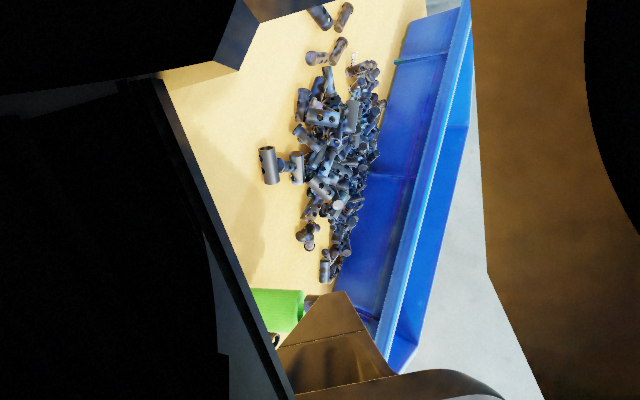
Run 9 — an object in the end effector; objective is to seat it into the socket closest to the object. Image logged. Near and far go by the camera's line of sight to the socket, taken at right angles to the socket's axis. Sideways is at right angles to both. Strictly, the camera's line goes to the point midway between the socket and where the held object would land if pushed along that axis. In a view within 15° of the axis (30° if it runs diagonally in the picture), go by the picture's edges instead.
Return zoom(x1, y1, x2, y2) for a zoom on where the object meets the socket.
zoom(260, 240, 360, 340)
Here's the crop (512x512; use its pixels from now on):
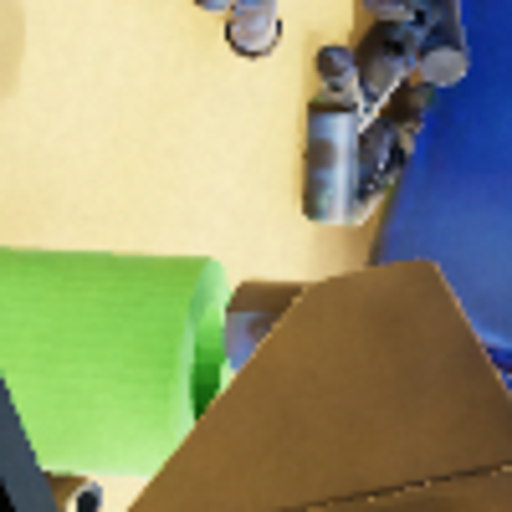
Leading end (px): [243, 327]
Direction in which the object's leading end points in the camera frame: [-0.90, 0.10, 0.42]
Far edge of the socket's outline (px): [222, 367]
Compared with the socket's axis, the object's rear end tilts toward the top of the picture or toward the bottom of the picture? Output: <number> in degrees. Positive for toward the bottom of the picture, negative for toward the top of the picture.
0.8
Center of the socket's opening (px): [207, 366]
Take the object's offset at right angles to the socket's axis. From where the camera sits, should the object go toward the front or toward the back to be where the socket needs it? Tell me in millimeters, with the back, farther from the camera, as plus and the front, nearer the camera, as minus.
+5 mm
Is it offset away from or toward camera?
Toward
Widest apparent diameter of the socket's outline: 130 px
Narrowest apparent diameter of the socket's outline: 30 px
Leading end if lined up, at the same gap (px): [252, 369]
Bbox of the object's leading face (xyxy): [220, 277, 265, 379]
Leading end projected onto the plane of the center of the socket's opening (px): [198, 325]
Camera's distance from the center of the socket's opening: 13.9 cm
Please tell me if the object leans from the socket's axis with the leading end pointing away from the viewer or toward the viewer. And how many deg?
Away, 14.5 degrees
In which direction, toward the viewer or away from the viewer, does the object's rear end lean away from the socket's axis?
Toward
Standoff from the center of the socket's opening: 4 mm
